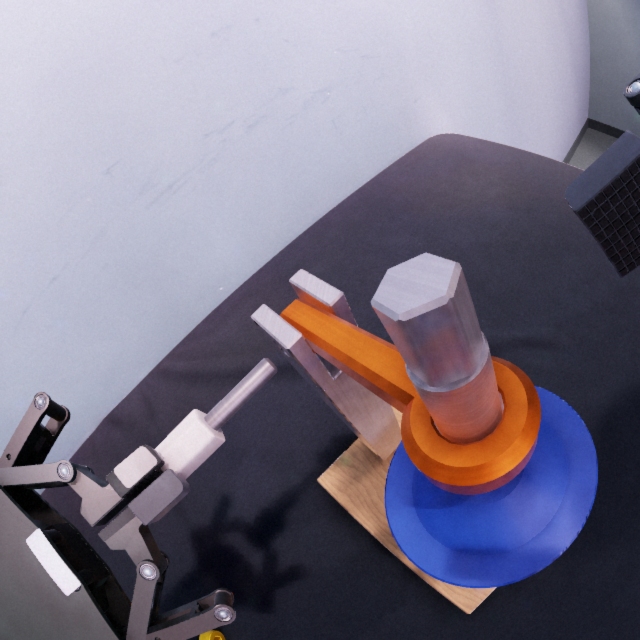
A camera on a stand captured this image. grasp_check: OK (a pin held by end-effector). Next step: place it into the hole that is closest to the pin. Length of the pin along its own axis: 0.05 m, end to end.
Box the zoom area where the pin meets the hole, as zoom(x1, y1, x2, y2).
zoom(200, 330, 300, 430)
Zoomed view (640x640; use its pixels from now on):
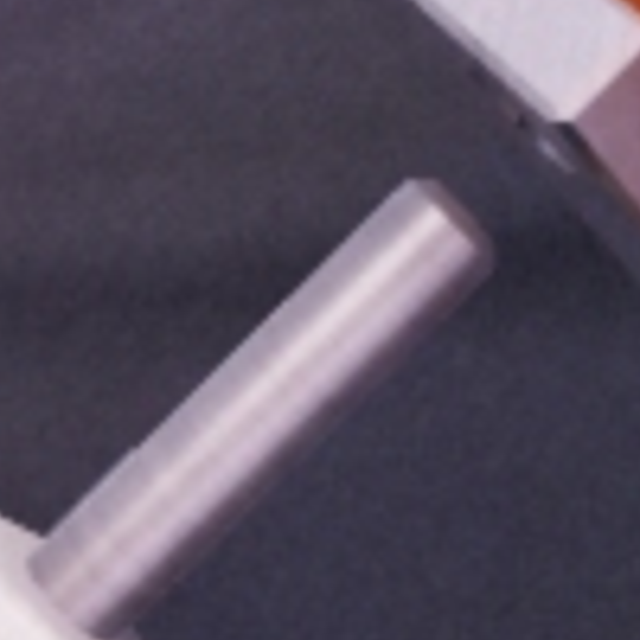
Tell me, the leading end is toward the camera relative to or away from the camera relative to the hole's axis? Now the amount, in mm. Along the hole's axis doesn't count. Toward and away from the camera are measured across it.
Unclear from this view: probably between 3.0 mm toward and 18.0 mm away. I'd look again from closer, or from another side.
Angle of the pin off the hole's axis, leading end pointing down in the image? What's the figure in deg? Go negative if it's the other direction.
0
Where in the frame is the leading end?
[464, 210]
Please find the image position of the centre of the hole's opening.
[523, 118]
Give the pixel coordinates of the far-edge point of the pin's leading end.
[463, 211]
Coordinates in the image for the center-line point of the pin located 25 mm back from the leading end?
[110, 560]
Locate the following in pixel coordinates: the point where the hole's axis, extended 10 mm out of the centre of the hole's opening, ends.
[376, 264]
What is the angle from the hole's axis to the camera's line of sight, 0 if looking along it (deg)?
87°
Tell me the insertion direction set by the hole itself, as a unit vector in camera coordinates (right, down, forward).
[0.69, -0.69, 0.21]
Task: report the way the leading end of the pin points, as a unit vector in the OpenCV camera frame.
[0.69, -0.69, 0.21]
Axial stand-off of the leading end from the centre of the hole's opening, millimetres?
5.1 mm
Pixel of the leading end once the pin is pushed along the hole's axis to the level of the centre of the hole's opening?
[538, 138]
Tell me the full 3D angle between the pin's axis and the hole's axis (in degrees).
0°
